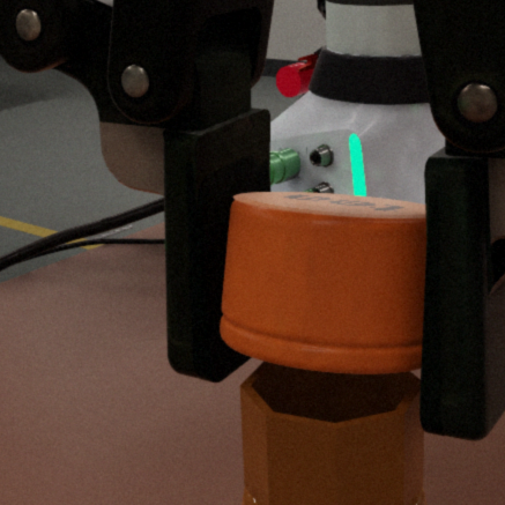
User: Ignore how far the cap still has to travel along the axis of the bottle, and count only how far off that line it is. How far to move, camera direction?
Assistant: 2.6 mm toward the camera.

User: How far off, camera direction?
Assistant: 2.6 mm too far from the camera.

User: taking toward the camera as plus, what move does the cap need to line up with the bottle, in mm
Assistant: +2.6 mm

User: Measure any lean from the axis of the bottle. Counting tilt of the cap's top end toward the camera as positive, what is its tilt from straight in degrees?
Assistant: -11°

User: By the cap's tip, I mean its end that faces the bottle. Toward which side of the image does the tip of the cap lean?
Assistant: Left

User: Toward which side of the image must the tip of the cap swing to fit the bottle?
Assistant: Right
